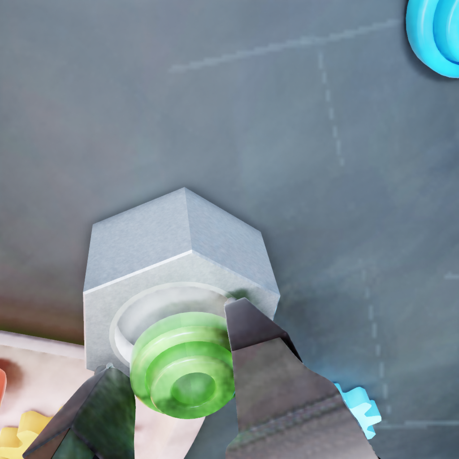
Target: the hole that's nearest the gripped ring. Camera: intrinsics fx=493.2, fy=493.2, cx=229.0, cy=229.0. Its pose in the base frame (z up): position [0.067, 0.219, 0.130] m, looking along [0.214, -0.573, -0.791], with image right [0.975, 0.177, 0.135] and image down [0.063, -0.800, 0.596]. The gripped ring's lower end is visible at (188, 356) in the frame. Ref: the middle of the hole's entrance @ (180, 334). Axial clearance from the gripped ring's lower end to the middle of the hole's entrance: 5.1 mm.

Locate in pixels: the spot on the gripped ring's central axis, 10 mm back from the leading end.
(192, 382)

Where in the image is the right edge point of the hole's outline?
(245, 327)

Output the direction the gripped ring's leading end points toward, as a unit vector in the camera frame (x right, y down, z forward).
[-0.18, -0.50, 0.85]

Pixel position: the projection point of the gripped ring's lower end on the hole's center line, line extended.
(181, 347)

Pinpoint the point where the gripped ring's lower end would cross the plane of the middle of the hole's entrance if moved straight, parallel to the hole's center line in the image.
(187, 342)

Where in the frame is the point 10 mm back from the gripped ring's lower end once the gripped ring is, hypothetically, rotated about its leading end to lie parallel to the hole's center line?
(191, 385)

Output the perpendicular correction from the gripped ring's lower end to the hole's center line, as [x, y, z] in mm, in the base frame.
[-2.7, 3.6, 0.0]

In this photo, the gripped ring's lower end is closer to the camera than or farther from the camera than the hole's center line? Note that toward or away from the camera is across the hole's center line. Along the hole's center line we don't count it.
farther

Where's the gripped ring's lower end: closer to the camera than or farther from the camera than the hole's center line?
farther

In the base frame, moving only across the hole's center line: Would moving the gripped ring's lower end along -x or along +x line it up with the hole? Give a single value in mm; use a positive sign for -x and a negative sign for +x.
3

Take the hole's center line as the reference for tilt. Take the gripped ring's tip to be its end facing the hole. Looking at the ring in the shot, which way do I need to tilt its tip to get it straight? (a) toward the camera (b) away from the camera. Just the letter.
a

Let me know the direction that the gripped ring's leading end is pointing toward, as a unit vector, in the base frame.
[-0.02, -0.12, -0.99]

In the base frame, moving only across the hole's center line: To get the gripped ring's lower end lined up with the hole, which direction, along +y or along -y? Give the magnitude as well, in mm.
+y, 4 mm

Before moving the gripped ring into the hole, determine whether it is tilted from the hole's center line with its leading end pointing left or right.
left
